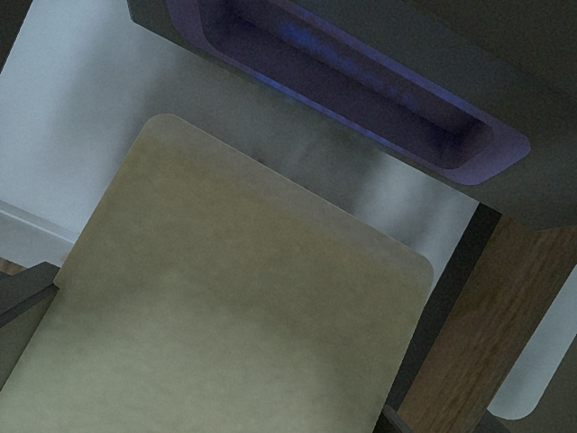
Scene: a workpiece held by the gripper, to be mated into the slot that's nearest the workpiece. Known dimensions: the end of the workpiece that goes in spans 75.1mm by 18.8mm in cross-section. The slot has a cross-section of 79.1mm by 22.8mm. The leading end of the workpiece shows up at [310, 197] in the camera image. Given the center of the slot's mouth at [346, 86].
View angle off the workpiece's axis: 76°
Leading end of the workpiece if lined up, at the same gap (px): [306, 185]
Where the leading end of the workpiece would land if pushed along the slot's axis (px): [347, 103]
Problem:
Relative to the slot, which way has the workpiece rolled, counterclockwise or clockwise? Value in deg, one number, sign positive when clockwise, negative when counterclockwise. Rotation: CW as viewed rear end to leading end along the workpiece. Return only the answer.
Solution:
5
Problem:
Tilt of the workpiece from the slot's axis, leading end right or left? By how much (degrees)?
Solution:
Right, 4°
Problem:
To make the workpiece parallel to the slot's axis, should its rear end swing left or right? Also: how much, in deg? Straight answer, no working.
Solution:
Right, 4°
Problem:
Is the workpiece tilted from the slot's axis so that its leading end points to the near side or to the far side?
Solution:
Near side
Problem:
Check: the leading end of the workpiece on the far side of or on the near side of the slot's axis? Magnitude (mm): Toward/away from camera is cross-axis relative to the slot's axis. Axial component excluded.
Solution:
Far side, 6 mm
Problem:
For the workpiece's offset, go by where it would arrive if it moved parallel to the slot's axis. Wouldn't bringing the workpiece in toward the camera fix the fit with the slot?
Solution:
Yes
